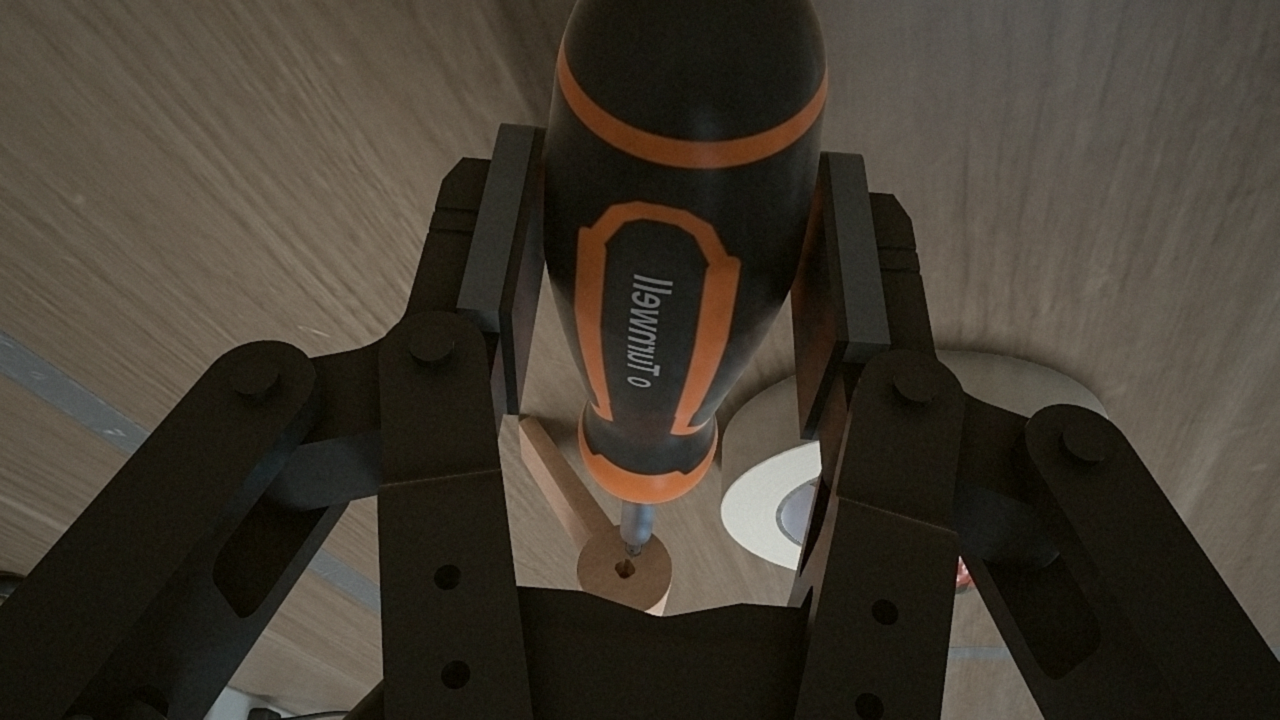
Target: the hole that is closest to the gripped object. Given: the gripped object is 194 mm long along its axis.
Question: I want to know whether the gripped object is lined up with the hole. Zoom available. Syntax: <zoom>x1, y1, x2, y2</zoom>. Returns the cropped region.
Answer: <zoom>580, 510, 680, 610</zoom>
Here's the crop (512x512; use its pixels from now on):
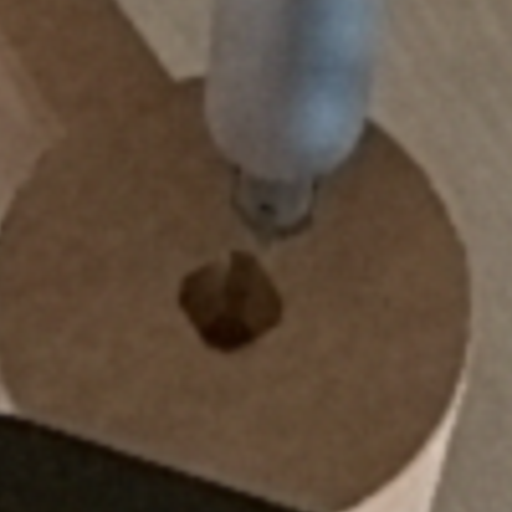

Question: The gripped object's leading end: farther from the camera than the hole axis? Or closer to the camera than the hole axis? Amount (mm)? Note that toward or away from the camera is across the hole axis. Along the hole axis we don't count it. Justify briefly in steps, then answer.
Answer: Leading end at (269, 233), hole at (231, 301)
Gap along the axis ≈ 6.8 mm
Pushed straight in, it lands at (262, 276)
Its miss has a component of 28.9 px farther from the camera
Scale that way ≈ 17.07 px/mm
Offset = 28.9 / 17.07 = 1.7 mm
Answer: farther, 1.7 mm

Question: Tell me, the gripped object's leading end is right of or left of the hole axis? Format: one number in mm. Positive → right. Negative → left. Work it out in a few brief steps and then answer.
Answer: Leading end at (269, 233), hole at (231, 301)
Gap along the axis ≈ 6.8 mm
Pushed straight in, it lands at (262, 276)
Its miss has a component of 27.8 px right
Scale that way ≈ 17.76 px/mm
Offset = 27.8 / 17.76 = 1.6 mm
Answer: 1.6

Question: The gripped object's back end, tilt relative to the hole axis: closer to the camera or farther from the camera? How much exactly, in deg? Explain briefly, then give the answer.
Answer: If it were straight, the gripped object would be seen about 21° from end-on
It's seen about 20° from end-on
Its back end leans 21 - 20 = 1° closer to the camera, so its leading end points farther from the camera
Answer: closer, 1°

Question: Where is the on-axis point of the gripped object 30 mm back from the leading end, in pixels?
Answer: (295, 29)

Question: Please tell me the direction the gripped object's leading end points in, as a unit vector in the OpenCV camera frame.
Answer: [-0.05, 0.52, 0.86]

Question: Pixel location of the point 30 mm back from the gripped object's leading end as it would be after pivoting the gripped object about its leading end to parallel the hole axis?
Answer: (304, 20)

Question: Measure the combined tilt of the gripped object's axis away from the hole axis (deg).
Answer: 1°
